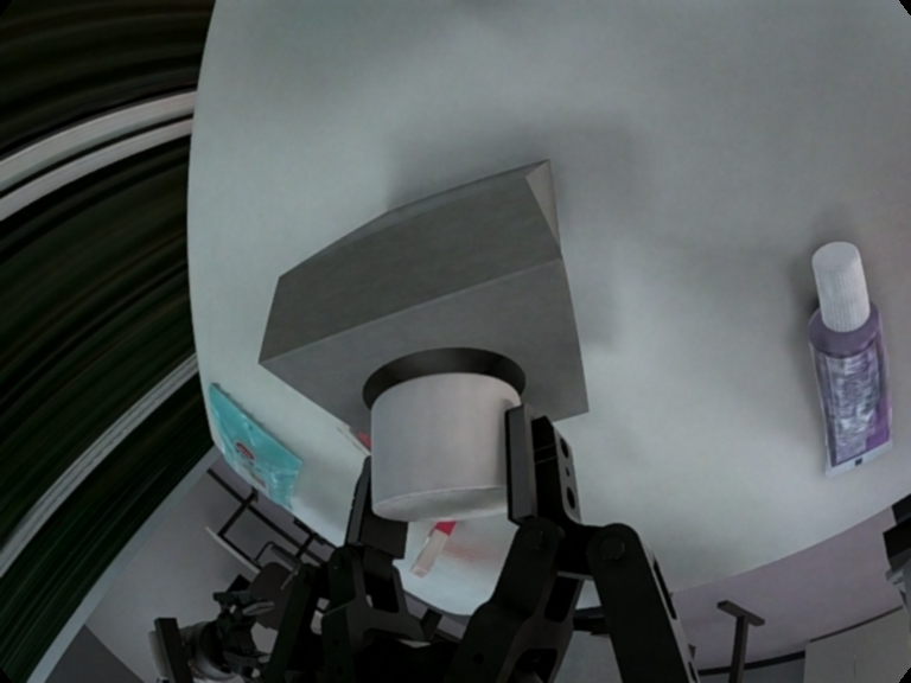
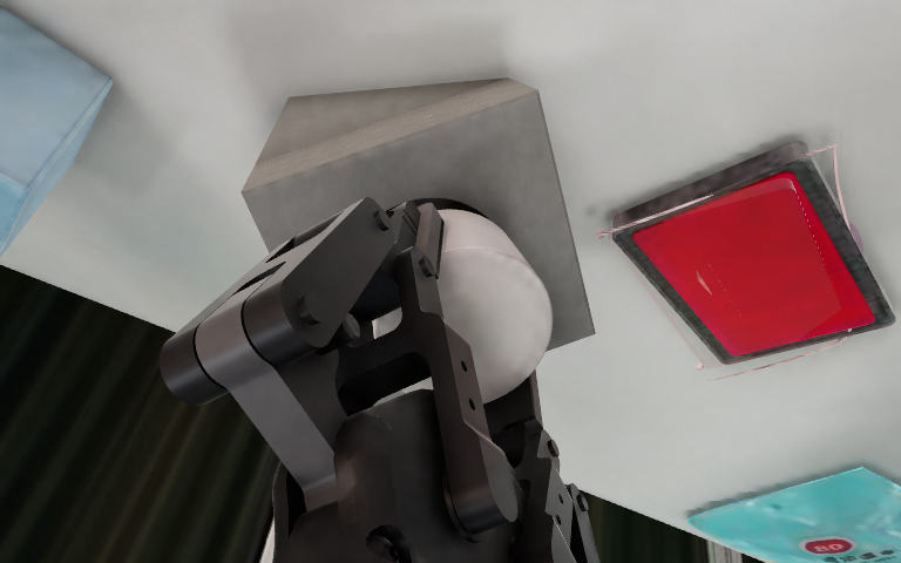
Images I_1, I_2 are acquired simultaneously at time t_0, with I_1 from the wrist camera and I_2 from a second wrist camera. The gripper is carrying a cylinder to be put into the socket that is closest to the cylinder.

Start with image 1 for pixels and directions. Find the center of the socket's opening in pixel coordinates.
(444, 395)
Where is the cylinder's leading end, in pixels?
(445, 409)
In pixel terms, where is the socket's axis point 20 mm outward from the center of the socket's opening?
(450, 447)
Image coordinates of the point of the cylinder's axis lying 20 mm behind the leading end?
(450, 461)
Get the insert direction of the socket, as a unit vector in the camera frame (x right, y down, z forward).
[-0.11, -0.80, 0.59]
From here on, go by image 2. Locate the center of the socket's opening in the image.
(430, 279)
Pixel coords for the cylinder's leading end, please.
(445, 282)
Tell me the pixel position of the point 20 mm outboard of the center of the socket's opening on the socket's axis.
(438, 303)
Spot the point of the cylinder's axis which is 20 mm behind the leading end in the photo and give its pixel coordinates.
(455, 307)
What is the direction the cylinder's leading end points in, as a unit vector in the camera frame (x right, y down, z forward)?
[-0.18, -0.40, 0.90]
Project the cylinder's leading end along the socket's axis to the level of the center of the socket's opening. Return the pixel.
(443, 279)
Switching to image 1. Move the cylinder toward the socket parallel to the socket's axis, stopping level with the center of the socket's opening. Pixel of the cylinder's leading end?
(445, 401)
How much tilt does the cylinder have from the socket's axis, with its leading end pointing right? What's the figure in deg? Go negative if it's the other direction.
1
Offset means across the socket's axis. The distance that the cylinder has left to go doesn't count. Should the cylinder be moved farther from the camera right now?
No
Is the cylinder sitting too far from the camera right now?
Yes
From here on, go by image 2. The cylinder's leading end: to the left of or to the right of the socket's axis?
Right
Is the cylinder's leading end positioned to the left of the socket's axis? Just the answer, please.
No
